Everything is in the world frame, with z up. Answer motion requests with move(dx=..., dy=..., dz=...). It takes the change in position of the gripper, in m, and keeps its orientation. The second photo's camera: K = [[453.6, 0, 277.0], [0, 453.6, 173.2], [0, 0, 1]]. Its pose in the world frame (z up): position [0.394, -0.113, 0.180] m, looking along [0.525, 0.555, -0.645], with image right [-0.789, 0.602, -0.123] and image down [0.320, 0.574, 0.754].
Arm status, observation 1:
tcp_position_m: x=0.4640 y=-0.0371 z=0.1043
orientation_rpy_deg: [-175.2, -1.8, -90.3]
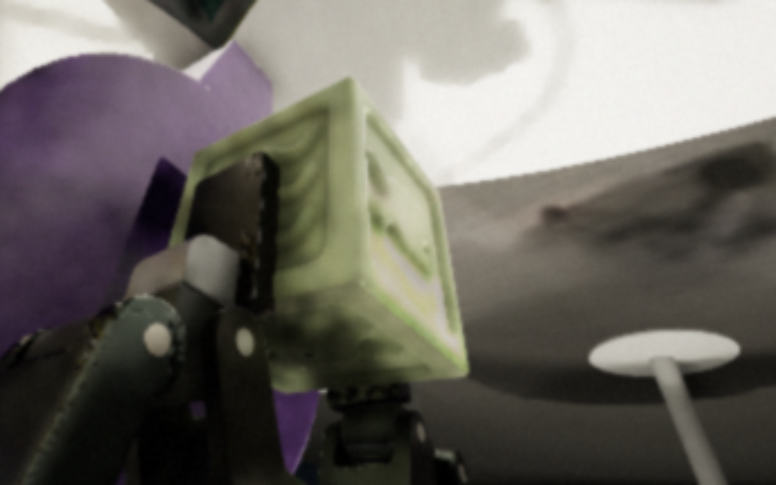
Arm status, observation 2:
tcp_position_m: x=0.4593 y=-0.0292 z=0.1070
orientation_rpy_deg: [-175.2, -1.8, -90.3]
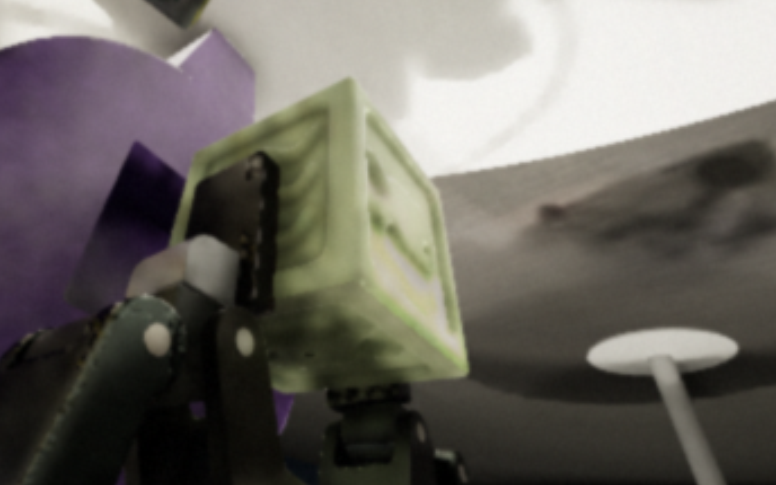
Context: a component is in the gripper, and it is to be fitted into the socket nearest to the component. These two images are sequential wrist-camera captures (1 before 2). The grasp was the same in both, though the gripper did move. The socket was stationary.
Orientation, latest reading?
[-175.2, -1.8, -90.3]
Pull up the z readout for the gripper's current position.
0.1070 m
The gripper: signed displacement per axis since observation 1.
x=-0.0047 y=0.0079 z=0.0027
